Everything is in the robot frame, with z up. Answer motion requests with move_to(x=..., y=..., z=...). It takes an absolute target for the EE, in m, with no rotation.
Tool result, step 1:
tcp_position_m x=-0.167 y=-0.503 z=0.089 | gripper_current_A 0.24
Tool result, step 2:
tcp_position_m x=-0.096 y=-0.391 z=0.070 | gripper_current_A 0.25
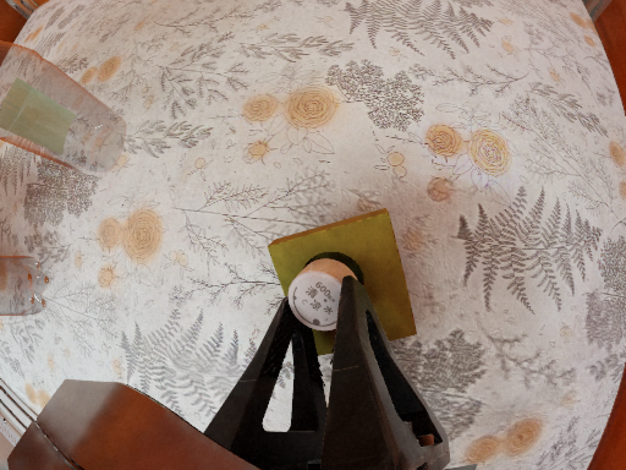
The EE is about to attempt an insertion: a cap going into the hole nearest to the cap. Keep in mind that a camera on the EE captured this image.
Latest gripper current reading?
0.25 A
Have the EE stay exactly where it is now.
move_to(x=-0.096, y=-0.391, z=0.070)
